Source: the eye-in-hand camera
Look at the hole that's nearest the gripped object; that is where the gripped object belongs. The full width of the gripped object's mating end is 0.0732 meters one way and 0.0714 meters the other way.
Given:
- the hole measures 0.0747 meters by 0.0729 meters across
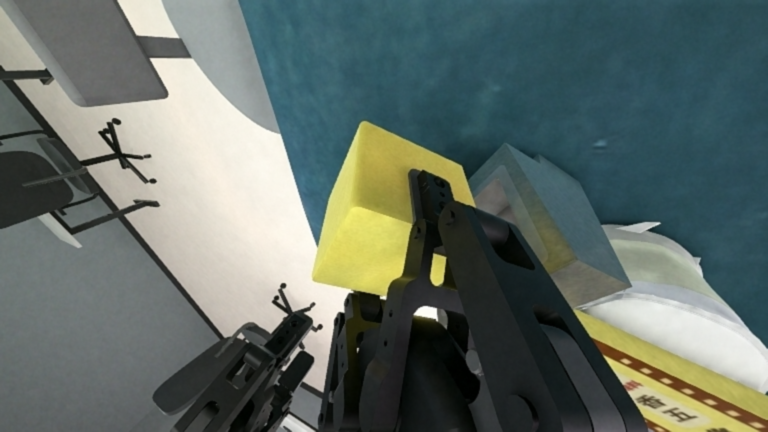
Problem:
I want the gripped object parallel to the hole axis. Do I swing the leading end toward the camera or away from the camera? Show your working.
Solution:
If it were straight, the gripped object would be seen about 61° from end-on
It's seen about 56° from end-on
Its rear end leans 61 - 56 = 5° toward the camera, so its leading end points away from the camera
Answer: toward
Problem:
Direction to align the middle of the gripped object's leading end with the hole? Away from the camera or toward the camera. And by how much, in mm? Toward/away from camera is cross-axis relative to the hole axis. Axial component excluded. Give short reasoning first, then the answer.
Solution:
Leading end at (438, 234), hole at (472, 239)
Gap along the axis ≈ 32.9 mm
Pushed straight in, it lands at (476, 250)
Its miss has a component of 7.8 px toward the camera
Scale that way ≈ 0.89 px/mm
Offset = 7.8 / 0.89 = 8.8 mm
Answer: away, 8.8 mm
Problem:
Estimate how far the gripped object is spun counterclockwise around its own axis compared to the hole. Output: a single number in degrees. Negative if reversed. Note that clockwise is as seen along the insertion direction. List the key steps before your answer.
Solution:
Across its leading end, its midline runs from (410, 259) to (476, 200)
Matched to the hole, that would run from (410, 259) to (476, 199)
So it's rolled about 1° clockwise
Answer: -1
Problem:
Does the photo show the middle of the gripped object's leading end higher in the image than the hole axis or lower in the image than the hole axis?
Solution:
lower
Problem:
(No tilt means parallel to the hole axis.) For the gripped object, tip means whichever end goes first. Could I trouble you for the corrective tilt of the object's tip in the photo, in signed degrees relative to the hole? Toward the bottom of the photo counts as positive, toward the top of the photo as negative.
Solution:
+3°
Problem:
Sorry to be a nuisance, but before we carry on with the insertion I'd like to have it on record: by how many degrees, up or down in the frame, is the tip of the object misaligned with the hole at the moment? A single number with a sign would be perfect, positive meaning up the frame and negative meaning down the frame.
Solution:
+3°
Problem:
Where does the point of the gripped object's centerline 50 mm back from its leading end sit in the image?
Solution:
(372, 210)
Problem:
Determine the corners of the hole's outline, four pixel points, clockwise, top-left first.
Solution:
(438, 231), (497, 176), (533, 253), (447, 303)
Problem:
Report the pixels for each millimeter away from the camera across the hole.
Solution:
0.8
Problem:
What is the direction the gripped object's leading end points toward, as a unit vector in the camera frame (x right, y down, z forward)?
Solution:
[0.89, 0.31, 0.34]
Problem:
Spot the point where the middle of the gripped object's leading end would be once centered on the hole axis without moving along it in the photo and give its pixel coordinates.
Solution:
(436, 223)
